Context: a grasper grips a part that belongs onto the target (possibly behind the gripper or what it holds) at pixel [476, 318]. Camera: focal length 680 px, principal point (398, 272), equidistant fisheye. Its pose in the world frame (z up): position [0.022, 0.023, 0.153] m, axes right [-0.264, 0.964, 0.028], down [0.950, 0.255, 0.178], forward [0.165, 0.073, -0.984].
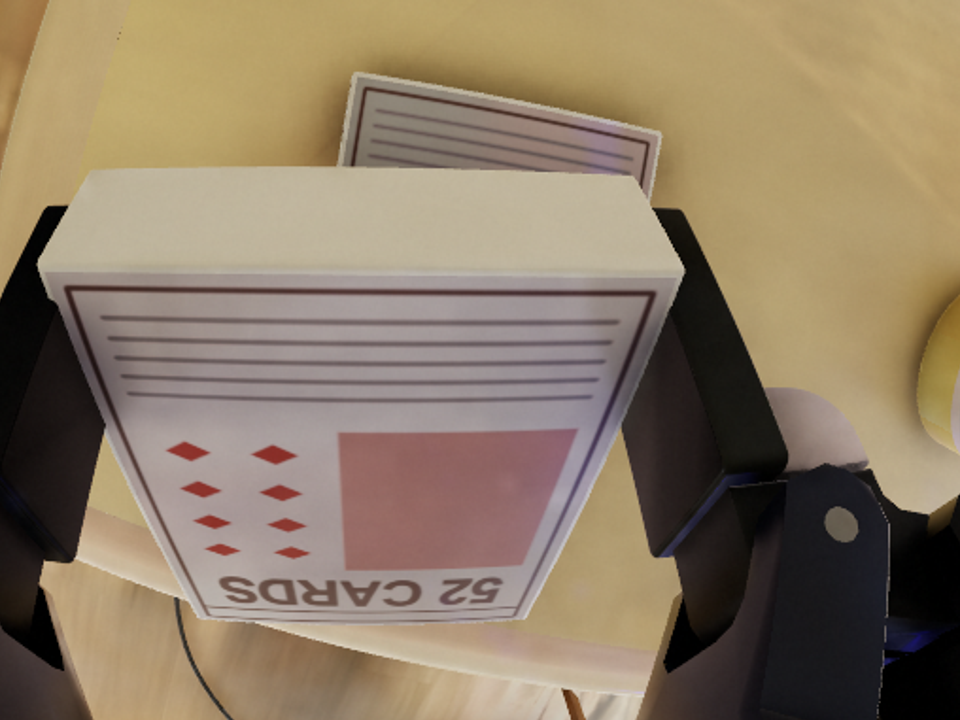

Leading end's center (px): (360, 415)
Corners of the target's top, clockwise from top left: (351, 69), (665, 130), (573, 523), (290, 490)
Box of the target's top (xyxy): [290, 69, 665, 523]
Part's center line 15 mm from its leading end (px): (360, 497)
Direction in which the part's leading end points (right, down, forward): [-0.03, -0.64, 0.77]
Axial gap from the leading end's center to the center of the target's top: 34.7 mm
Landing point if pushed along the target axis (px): (365, 351)
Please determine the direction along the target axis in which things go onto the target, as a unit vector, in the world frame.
[0.00, 0.00, -1.00]
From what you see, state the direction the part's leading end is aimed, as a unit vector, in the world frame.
[-0.47, -0.14, -0.87]
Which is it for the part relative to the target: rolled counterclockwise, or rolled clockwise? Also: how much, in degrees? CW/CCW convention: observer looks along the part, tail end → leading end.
Counterclockwise, 8 degrees
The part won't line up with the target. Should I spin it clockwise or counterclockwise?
Spin it 8° clockwise.
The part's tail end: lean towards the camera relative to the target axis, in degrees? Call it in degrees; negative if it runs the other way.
-29
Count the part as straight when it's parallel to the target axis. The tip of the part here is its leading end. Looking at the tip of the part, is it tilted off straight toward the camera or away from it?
Toward
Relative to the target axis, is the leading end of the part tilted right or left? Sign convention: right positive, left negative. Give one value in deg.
6
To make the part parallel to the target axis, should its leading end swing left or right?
Left
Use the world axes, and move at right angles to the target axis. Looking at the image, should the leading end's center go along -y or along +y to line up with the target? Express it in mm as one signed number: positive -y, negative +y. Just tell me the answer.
-20.1
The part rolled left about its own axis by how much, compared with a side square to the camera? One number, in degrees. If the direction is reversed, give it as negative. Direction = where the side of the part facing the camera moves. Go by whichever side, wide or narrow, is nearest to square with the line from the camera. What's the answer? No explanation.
0
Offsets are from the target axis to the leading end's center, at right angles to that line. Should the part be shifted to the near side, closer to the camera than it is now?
Yes
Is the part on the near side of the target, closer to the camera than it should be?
No
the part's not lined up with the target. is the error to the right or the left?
to the left
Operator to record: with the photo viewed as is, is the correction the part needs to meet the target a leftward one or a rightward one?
Rightward
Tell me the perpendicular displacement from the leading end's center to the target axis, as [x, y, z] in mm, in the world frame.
[-12.5, 20.1, 0.0]
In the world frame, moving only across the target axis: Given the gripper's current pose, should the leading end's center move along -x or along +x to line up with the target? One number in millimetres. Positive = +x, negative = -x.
-12.5
